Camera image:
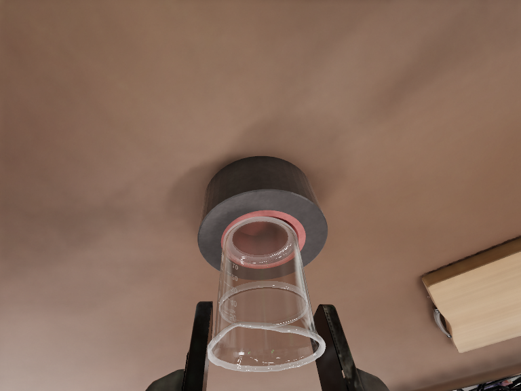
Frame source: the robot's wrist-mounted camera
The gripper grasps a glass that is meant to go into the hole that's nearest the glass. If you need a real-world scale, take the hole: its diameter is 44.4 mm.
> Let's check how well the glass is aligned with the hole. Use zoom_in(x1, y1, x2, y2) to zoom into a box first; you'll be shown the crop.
zoom_in(130, 130, 380, 380)
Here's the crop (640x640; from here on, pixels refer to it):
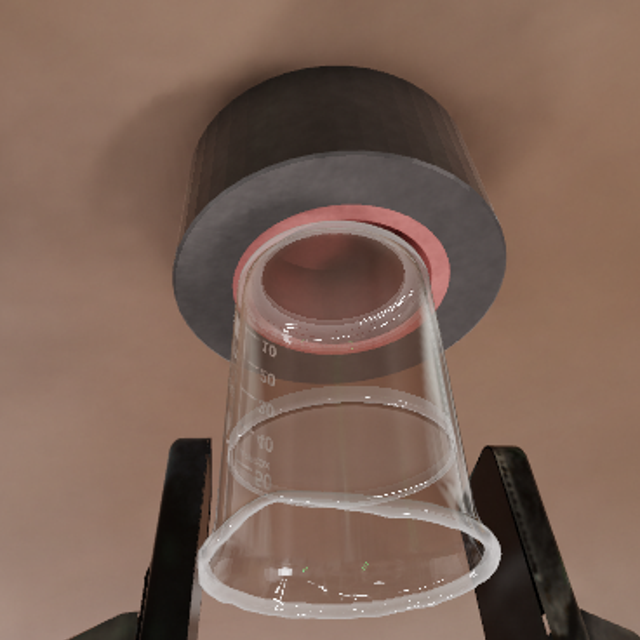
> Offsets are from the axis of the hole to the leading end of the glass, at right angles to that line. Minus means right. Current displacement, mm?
1.8 mm
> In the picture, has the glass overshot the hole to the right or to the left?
It has overshot to the left.
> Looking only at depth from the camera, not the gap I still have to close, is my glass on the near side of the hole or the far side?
It's on the near side.
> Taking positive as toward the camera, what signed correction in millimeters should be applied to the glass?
-8.8 mm
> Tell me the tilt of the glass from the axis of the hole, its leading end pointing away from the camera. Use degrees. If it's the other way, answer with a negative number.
-3
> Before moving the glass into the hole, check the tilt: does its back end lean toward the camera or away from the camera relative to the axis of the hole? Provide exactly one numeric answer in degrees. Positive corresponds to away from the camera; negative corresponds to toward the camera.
3
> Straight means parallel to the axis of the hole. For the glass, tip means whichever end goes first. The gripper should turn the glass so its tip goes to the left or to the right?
So the tip goes to the left.
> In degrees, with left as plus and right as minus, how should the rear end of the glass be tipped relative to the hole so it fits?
-3°
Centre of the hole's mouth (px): (342, 287)
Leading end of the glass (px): (333, 276)
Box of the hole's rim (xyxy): [251, 219, 431, 344]
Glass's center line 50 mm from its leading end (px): (344, 505)
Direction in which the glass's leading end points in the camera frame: [-0.04, -0.65, 0.76]
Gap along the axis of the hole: 4.4 mm
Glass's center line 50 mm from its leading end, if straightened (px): (357, 496)
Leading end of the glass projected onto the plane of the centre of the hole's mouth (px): (332, 263)
